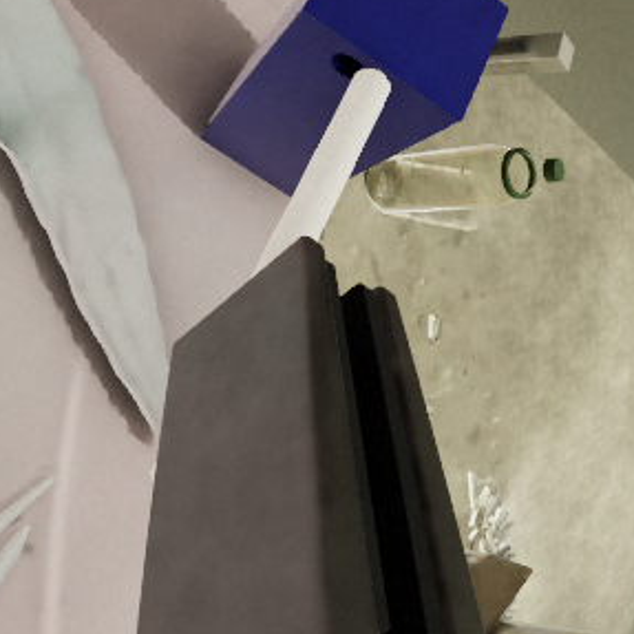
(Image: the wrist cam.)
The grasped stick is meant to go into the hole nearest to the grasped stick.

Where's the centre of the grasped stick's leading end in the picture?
(376, 75)
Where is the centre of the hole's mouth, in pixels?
(348, 66)
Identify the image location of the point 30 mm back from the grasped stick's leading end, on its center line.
(305, 217)
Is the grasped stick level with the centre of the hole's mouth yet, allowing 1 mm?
No
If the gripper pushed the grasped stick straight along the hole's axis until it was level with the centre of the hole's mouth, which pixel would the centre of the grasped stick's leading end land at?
(385, 58)
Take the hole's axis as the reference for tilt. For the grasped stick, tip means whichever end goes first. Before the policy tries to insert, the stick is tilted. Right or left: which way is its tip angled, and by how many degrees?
Left, 2 degrees
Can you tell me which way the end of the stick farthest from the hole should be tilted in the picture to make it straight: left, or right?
Left
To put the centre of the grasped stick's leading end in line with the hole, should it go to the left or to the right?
Left
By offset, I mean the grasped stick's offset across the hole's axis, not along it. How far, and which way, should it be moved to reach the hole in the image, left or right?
5.4 mm left
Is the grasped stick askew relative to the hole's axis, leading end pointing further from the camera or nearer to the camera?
Nearer
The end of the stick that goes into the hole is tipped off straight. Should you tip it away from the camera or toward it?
away
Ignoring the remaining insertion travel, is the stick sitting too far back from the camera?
No.
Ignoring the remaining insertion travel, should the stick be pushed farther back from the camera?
Yes.
